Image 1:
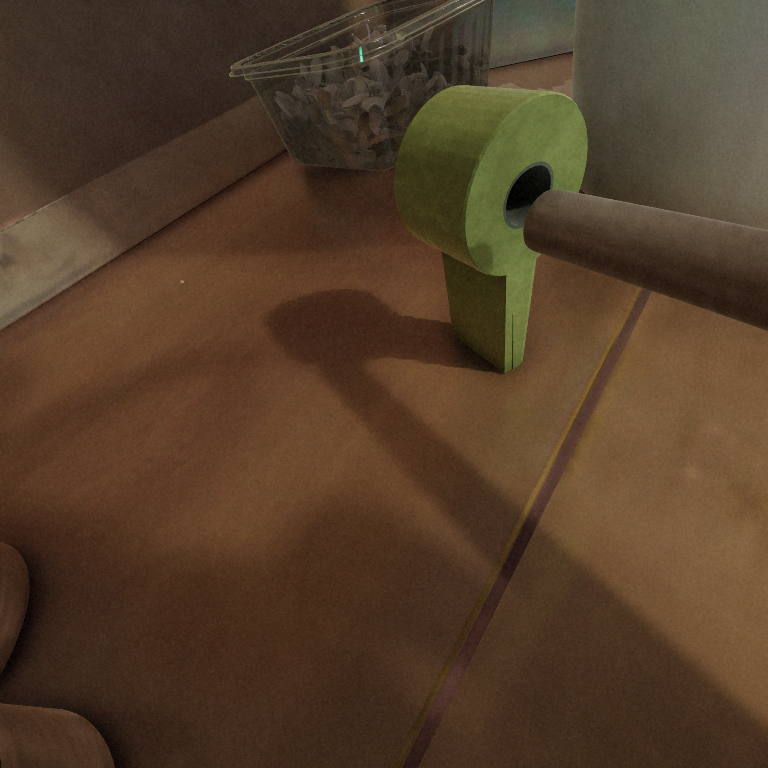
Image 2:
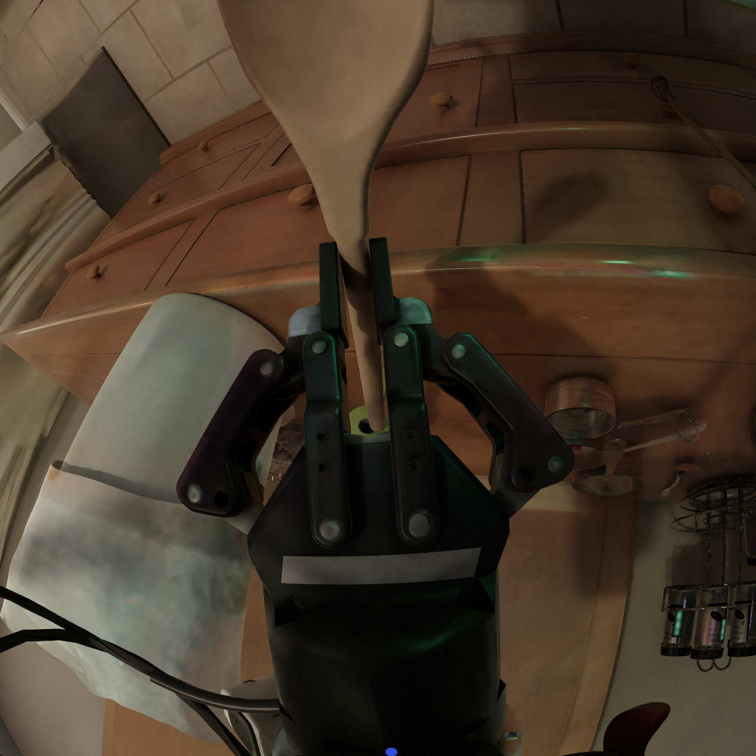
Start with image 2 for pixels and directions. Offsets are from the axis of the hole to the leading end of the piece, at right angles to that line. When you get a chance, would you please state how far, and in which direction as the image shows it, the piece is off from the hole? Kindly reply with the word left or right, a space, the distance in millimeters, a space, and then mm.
right 8 mm
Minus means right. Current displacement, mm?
-8 mm
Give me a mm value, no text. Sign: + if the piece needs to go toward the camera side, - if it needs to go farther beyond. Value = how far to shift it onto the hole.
-4
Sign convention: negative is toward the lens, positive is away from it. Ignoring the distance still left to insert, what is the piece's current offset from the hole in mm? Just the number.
-4
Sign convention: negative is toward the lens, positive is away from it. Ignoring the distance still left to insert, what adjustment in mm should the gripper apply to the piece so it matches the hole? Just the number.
4
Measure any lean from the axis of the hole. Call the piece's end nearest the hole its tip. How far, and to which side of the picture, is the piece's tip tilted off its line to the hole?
4° to the right
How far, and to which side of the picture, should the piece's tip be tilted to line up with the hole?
4° to the left
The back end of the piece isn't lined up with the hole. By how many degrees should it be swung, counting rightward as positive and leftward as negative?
+4°
